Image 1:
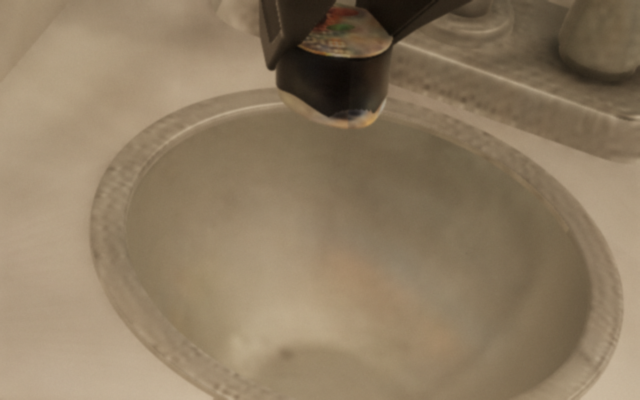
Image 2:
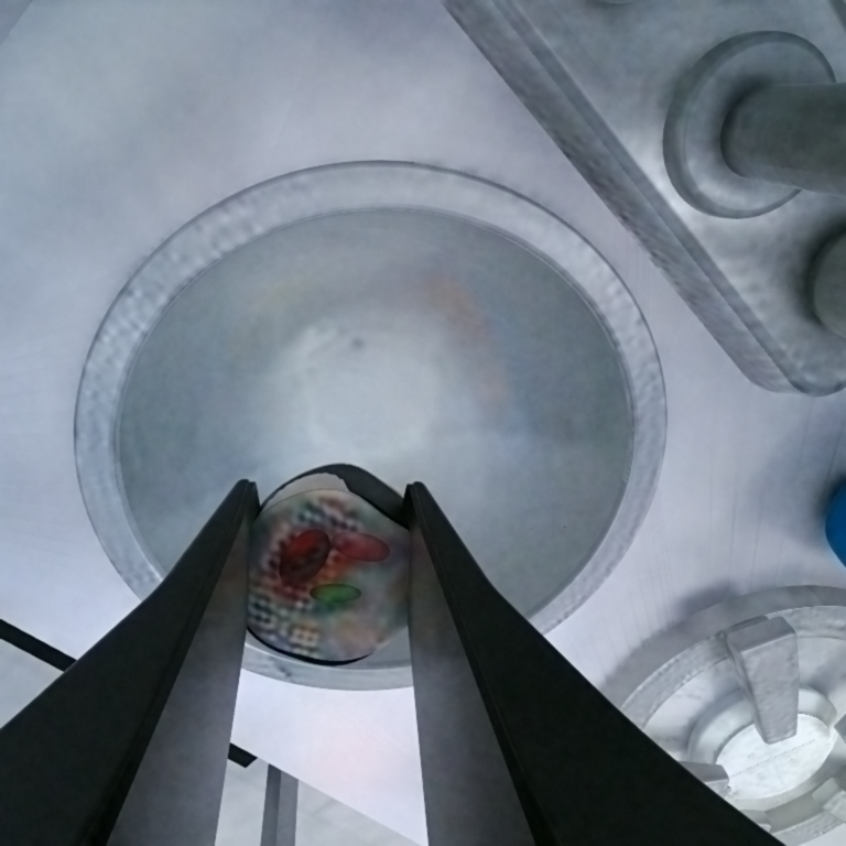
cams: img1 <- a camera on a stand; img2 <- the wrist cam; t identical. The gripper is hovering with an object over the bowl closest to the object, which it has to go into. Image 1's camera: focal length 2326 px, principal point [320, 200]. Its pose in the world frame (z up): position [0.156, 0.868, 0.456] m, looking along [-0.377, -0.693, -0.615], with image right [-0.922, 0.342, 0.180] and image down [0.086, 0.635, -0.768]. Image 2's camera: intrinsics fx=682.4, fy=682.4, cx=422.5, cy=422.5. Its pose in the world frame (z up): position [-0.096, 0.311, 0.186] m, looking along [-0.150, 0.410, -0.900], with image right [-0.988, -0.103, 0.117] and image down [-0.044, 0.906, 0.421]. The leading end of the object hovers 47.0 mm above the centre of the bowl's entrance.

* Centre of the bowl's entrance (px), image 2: [385, 475]
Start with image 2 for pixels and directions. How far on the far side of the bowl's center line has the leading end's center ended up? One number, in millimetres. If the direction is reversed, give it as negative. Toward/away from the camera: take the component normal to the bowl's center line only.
-13
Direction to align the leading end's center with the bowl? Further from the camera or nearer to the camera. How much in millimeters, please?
Further, 13 mm
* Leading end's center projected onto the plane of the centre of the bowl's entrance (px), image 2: [337, 434]
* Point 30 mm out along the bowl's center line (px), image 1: [380, 169]
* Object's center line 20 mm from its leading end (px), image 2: [339, 589]
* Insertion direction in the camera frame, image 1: [-0.18, 0.77, 0.62]
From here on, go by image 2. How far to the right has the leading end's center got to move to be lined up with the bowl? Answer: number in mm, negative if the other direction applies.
12
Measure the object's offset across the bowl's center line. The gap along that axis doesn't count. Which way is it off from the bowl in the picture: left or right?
Left
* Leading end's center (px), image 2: [338, 536]
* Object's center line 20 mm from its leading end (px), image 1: [343, 40]
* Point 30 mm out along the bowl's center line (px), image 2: [394, 537]
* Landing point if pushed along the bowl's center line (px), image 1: [304, 226]
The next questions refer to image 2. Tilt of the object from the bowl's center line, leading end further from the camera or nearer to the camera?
Further
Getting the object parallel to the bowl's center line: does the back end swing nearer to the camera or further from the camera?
Further
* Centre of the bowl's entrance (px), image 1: [360, 247]
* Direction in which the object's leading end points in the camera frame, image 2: [-0.13, -0.31, 0.94]
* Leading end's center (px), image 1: [333, 101]
